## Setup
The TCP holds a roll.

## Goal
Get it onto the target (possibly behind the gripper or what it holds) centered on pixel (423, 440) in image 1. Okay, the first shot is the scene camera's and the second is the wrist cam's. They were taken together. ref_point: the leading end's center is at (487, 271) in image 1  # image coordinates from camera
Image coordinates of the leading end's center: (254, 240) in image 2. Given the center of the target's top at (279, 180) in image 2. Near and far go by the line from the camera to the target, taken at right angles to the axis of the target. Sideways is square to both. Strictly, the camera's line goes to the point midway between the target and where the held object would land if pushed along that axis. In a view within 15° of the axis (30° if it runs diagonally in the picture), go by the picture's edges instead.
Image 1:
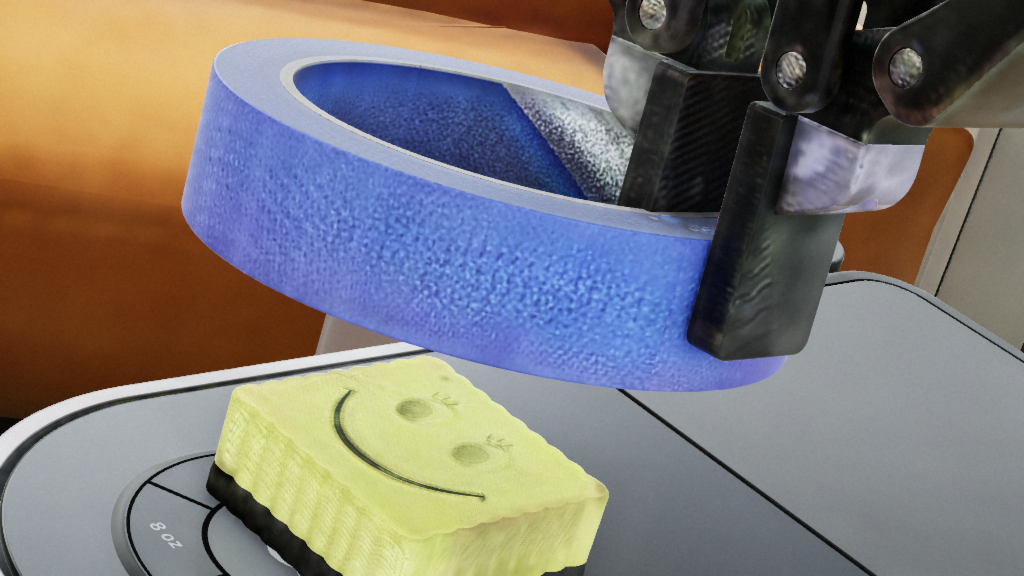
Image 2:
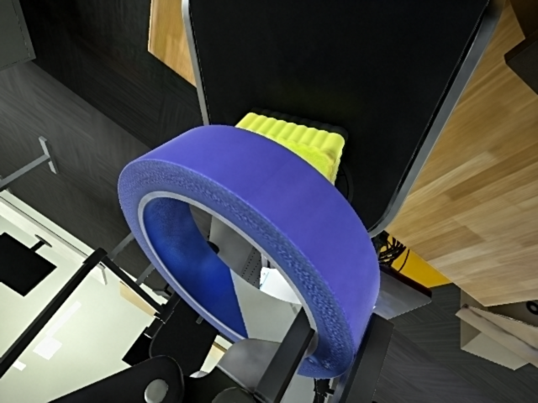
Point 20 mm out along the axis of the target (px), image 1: (453, 340)
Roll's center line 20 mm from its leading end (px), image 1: (517, 156)
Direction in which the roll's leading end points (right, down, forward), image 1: [-0.25, 0.93, 0.27]
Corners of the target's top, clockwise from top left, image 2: (230, 124), (338, 153), (321, 227), (239, 198)
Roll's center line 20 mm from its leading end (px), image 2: (224, 275)
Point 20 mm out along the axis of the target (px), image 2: (261, 207)
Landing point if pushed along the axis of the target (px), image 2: (288, 186)
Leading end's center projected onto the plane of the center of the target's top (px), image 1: (430, 457)
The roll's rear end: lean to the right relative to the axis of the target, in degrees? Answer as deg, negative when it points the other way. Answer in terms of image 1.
-2
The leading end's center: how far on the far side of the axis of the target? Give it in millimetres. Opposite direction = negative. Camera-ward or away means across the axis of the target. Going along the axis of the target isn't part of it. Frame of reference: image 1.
-5.1
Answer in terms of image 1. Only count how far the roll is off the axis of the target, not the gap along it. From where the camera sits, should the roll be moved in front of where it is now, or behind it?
behind
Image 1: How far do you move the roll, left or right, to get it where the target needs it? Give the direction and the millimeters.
2.0 mm left
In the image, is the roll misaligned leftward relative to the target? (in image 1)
No
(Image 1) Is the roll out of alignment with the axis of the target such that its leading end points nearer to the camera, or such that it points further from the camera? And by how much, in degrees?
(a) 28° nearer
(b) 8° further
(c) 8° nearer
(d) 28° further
c
